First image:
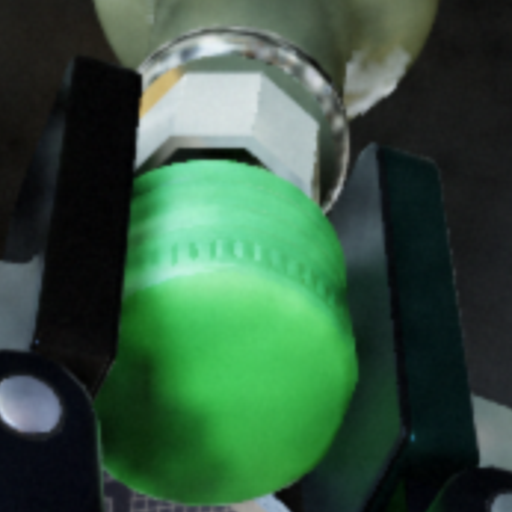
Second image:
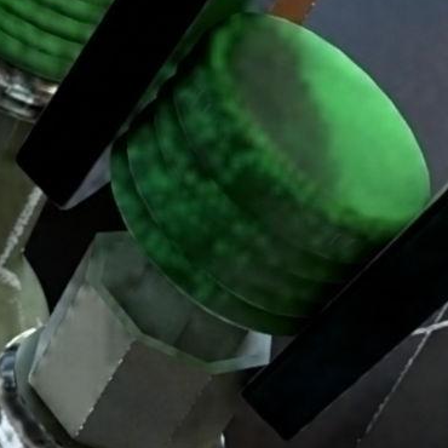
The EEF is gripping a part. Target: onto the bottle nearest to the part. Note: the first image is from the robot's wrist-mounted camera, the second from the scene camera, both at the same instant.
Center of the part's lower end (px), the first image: [205, 269]
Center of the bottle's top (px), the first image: [214, 225]
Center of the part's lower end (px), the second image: [221, 235]
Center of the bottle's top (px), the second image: [182, 298]
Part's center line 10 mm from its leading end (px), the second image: [282, 168]
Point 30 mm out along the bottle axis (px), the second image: [334, 51]
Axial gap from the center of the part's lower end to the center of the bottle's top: 8 mm
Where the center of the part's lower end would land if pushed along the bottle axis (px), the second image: [182, 297]
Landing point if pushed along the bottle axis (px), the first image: [214, 223]
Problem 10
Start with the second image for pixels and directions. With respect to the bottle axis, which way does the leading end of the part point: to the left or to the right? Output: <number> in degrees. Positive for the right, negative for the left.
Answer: -8.8
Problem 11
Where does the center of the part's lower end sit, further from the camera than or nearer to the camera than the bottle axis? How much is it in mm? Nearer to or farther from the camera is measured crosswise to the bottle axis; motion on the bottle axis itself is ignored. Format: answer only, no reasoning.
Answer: 0 mm
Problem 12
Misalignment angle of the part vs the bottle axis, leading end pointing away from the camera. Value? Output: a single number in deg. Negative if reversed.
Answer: +4.2
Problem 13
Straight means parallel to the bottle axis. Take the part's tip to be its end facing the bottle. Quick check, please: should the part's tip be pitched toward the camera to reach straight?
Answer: Yes
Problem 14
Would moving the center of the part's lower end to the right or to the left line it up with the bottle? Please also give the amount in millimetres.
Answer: 0 mm
